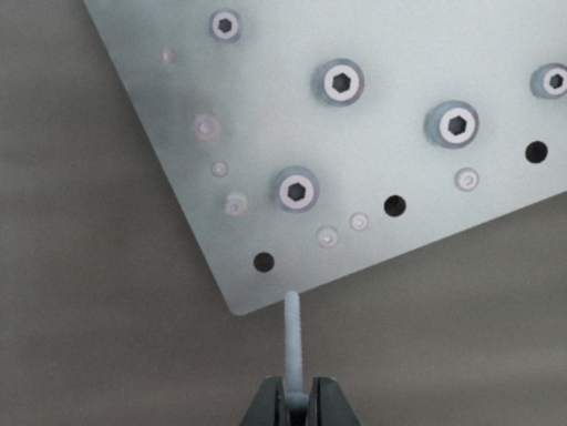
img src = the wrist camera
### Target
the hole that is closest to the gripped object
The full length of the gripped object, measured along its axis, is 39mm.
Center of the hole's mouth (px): [263, 262]
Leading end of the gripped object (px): [291, 295]
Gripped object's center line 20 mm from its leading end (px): [293, 353]
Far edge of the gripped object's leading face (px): [291, 302]
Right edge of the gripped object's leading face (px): [299, 295]
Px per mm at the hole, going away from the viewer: 3.4
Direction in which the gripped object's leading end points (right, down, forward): [0.00, -0.44, 0.90]
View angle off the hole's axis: 18 deg
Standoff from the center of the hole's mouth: 27.5 mm
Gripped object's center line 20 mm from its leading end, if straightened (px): [294, 333]
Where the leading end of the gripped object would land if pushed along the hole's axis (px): [289, 259]

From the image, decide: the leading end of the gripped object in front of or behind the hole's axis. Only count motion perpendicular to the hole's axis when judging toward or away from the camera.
In front

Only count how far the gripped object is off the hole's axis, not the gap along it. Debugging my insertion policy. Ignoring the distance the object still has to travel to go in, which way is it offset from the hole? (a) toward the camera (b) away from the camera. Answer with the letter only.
a

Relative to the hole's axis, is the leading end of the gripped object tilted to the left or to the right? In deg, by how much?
Right, 1 deg

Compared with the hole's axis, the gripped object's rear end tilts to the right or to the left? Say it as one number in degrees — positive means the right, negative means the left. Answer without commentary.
-1

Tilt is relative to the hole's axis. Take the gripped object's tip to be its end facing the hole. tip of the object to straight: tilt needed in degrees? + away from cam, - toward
+13°

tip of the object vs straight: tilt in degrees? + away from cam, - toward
-13°
